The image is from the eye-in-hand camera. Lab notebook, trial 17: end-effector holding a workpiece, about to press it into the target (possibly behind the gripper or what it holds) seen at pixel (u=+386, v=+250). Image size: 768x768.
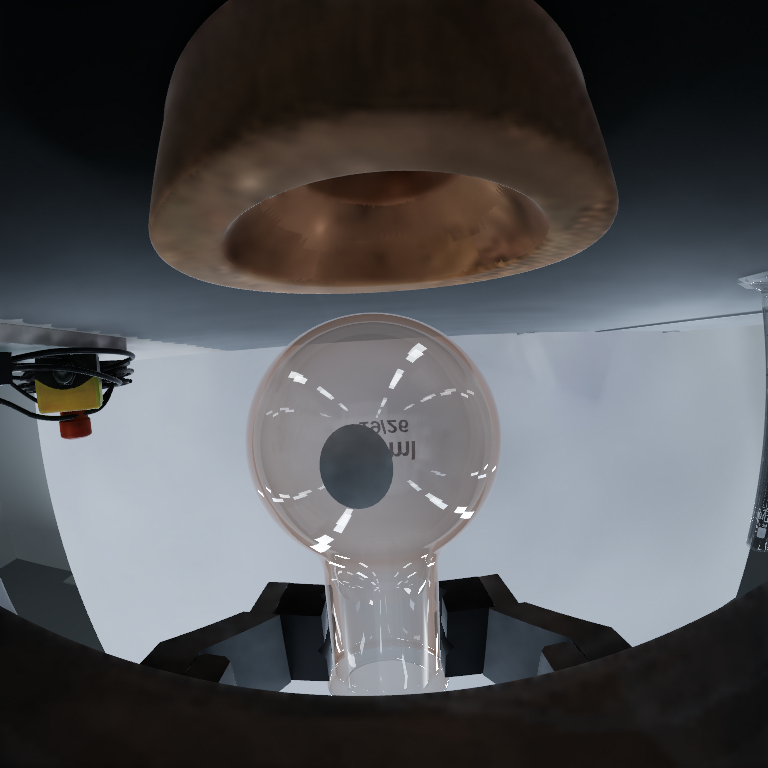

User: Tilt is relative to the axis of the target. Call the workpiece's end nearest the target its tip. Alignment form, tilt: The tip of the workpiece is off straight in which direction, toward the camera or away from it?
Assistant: The tip is off straight by 10° away from the camera.
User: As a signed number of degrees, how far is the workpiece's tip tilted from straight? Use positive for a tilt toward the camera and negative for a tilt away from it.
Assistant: -10°
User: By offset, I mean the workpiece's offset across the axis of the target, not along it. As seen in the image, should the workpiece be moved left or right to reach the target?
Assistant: Right
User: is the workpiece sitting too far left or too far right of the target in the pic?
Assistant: too far left
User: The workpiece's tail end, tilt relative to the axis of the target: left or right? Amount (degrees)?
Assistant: left, 1°
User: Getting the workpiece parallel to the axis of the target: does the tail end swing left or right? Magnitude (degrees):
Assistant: right, 1°
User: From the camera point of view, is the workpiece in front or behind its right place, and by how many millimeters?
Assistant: Behind, 14.1 mm
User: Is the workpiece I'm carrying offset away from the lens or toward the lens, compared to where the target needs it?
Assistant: It's offset away from the lens.
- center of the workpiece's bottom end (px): (367, 318)
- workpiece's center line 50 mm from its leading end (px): (380, 558)
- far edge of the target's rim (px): (384, 284)
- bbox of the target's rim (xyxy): [221, 173, 549, 285]
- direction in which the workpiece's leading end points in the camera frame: [-0.06, -0.99, 0.13]
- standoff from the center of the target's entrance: 10.2 mm
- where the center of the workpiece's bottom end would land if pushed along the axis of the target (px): (364, 271)
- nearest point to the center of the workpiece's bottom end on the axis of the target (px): (390, 307)
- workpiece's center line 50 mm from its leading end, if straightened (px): (382, 543)
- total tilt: 10°
